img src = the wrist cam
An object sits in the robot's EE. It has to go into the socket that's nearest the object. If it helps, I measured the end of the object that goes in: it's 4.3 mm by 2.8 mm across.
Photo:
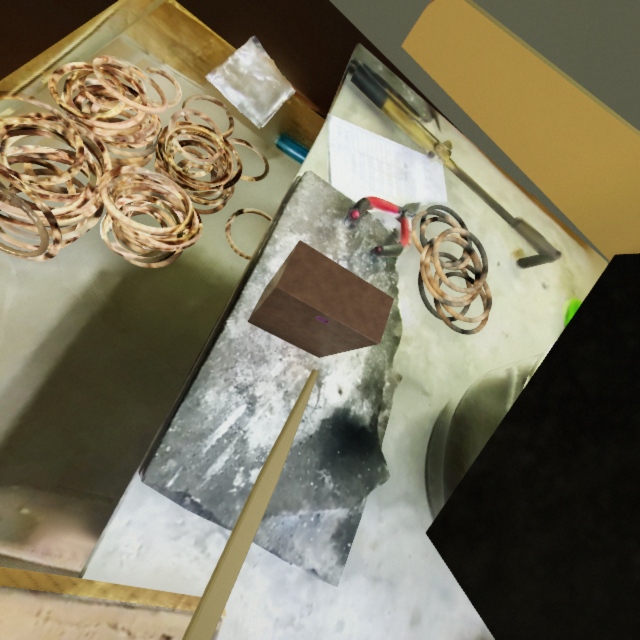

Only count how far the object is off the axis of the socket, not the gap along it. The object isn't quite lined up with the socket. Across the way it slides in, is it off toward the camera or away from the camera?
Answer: toward
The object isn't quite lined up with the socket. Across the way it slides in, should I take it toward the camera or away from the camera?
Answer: away
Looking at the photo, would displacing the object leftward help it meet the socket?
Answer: Yes
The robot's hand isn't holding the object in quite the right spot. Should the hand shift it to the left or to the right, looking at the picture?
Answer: It should shift it to the left.
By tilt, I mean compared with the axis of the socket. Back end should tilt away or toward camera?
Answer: away
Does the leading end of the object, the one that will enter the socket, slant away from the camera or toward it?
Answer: away
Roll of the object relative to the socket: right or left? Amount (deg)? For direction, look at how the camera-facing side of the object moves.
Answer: Can't tell exactly from this view: probably between 19 degrees left and 25 degrees right. A closer look or another angle would help.
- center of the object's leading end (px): [315, 370]
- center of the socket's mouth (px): [322, 320]
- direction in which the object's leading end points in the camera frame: [0.39, -0.82, 0.42]
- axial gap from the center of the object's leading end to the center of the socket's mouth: 23.3 mm
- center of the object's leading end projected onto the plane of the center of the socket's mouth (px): [335, 321]
